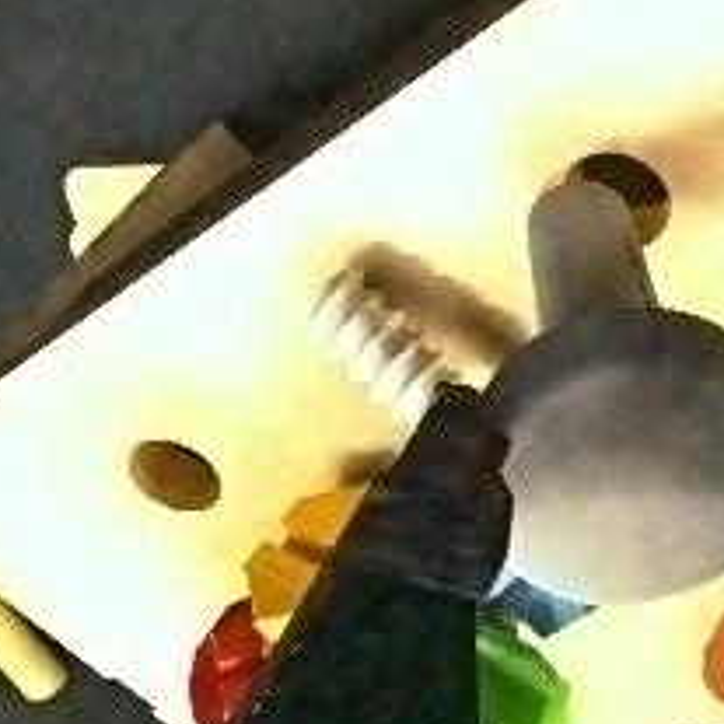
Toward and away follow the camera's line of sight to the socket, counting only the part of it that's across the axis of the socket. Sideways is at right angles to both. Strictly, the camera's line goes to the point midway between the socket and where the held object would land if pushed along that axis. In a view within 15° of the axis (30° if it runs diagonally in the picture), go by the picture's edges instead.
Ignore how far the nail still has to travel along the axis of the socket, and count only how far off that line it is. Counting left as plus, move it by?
-3.3 mm

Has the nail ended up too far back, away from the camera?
Yes

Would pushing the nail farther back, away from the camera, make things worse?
Yes

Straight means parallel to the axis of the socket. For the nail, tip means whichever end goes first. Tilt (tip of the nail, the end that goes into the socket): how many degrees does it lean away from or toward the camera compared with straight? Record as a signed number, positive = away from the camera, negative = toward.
9°

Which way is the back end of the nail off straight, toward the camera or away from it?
Toward the camera, by 9°.

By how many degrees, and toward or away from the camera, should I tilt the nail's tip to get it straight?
9 degrees, toward the camera.

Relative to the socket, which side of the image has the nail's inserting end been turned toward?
Left
